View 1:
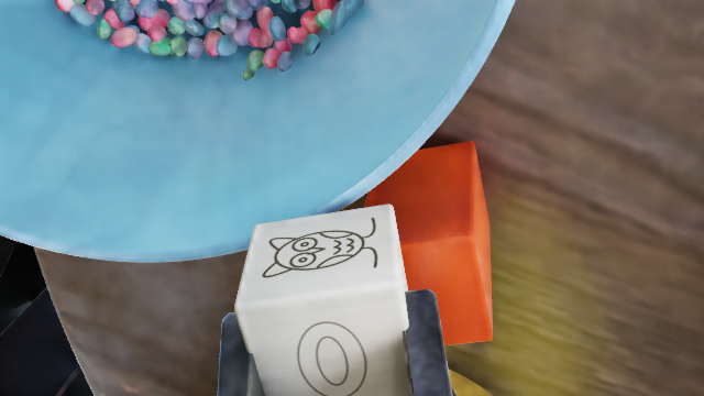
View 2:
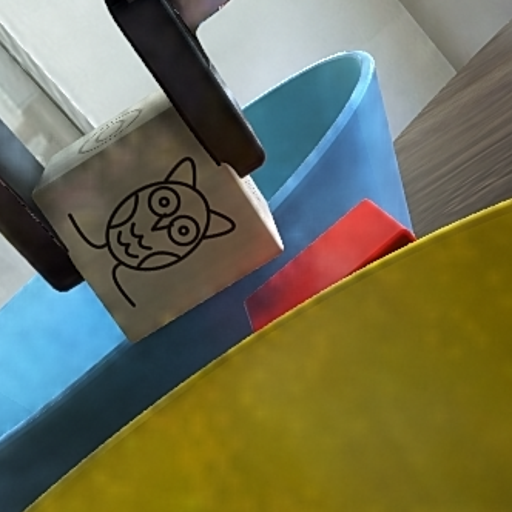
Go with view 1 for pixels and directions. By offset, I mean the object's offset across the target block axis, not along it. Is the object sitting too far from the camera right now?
No

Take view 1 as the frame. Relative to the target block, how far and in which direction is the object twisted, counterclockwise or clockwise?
It's twisted 4° clockwise.

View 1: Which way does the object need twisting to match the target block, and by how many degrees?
Counterclockwise, 4°

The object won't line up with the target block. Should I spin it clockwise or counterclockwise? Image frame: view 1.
Spin it 4° counterclockwise.

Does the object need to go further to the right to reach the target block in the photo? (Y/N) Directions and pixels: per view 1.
Y

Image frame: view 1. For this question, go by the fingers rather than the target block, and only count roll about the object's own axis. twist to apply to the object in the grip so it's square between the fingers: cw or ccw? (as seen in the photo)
cw

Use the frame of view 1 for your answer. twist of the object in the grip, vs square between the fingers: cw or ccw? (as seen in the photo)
ccw

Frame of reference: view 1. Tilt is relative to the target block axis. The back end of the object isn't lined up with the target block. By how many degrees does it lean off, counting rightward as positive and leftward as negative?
+9°

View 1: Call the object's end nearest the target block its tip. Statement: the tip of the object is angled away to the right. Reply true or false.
false

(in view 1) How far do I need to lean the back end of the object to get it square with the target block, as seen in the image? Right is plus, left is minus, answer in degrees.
-9°
